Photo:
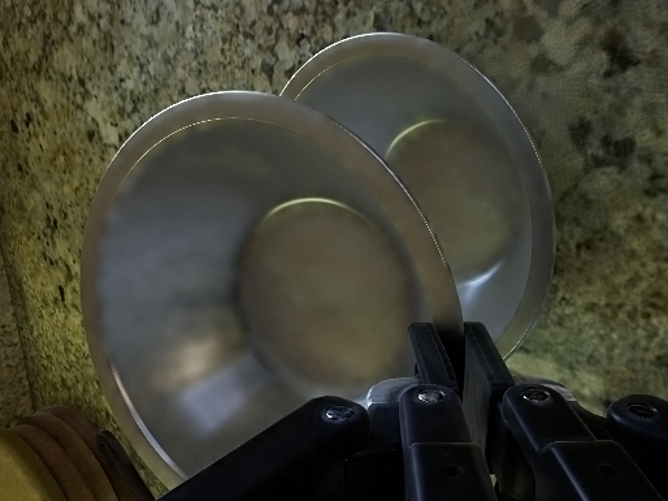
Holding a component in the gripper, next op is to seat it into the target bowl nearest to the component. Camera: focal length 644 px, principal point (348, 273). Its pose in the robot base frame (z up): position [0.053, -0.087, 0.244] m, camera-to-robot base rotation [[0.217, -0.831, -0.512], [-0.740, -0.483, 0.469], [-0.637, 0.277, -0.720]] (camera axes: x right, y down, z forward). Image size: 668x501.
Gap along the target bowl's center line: 34.3 mm
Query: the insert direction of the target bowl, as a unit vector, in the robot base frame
[0.00, 0.00, -1.00]
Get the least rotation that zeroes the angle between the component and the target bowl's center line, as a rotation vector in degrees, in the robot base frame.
[-8, -10, 0]
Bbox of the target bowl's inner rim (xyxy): [267, 55, 532, 374]
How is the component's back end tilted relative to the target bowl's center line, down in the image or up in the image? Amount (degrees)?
1 deg up
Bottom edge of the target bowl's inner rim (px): (441, 373)
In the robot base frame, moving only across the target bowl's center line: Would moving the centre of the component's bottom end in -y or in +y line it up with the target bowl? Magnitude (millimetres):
5.8 mm +y
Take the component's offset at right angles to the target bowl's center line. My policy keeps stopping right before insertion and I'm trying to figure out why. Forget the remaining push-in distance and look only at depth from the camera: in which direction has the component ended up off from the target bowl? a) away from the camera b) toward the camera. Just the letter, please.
a
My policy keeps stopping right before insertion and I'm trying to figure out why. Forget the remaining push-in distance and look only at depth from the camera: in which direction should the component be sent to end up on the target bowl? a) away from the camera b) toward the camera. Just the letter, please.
b
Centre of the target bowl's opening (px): (379, 224)
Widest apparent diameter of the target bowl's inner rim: 328 px
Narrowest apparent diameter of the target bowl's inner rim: 255 px
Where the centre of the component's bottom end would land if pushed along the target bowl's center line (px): (379, 271)
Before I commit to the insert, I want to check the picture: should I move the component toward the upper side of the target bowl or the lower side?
Move it toward the upper side in the picture.
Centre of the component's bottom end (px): (322, 297)
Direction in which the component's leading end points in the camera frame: [0.48, -0.19, 0.85]
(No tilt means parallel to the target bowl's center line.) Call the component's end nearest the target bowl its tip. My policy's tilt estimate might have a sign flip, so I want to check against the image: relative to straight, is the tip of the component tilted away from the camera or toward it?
The tip is tilted away from the camera.
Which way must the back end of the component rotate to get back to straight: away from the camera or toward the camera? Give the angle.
Away from the camera, 13°
